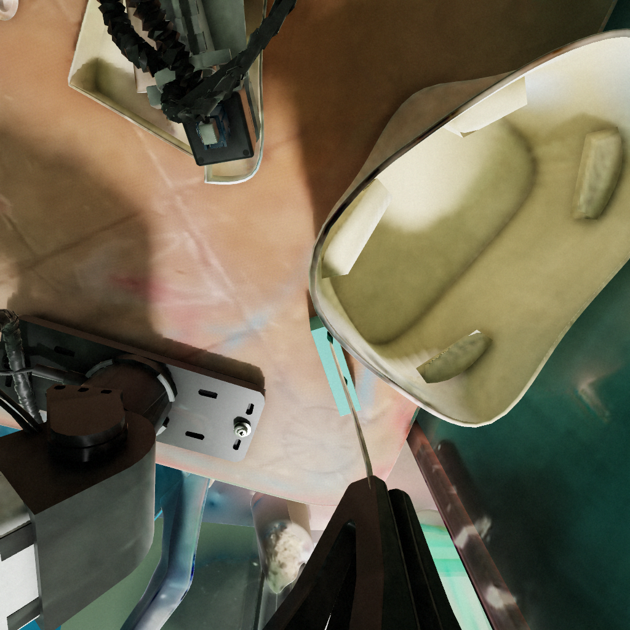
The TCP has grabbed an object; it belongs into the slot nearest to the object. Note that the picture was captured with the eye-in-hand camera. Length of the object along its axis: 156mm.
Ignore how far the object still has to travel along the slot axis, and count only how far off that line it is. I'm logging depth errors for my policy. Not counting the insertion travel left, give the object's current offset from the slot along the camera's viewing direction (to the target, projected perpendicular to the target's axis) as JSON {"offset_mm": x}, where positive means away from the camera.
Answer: {"offset_mm": -4.9}
